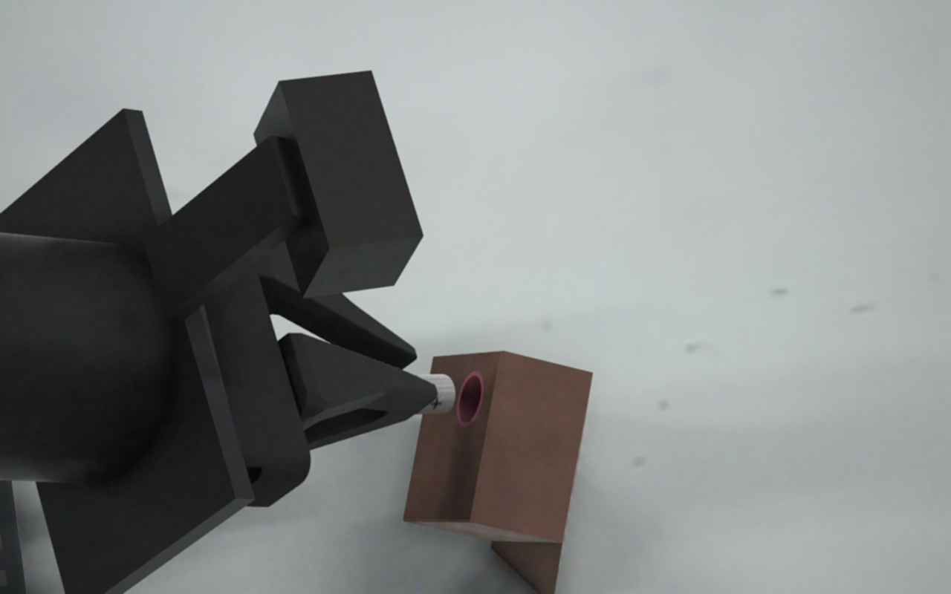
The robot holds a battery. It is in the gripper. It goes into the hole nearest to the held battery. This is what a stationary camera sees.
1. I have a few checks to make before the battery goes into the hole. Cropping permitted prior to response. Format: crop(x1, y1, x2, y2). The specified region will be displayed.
crop(410, 340, 510, 440)
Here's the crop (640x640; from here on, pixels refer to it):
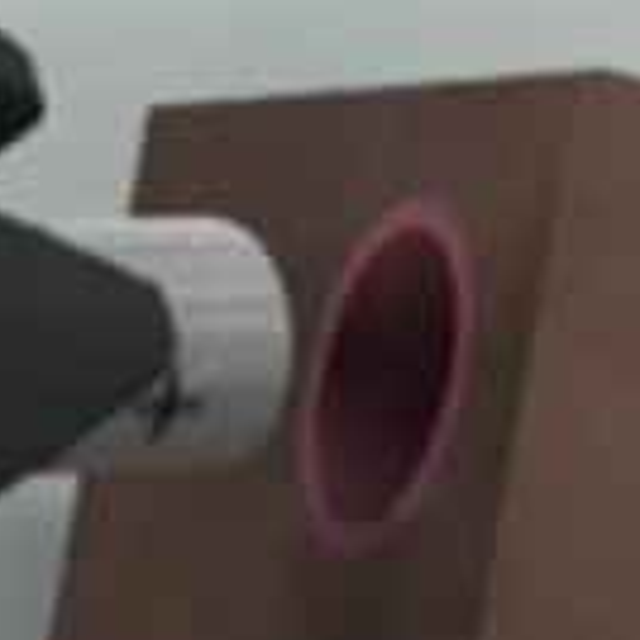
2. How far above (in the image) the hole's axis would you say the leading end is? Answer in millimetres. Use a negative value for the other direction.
-0.1
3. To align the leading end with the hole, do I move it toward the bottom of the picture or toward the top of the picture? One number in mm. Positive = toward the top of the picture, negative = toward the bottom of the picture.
0.1
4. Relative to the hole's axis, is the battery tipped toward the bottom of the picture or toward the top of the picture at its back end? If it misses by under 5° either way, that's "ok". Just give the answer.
down
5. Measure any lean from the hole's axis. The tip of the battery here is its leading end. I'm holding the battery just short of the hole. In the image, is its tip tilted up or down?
Up
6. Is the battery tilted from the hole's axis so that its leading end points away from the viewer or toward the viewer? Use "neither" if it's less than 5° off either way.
away
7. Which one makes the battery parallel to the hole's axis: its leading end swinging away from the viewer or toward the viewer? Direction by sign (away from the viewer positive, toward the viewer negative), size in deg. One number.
-13
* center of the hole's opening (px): [386, 376]
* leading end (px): [236, 343]
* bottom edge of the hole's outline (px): [350, 524]
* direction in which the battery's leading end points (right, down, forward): [0.80, 0.00, 0.60]
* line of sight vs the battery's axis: 54°
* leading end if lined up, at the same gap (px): [234, 340]
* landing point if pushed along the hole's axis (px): [387, 379]
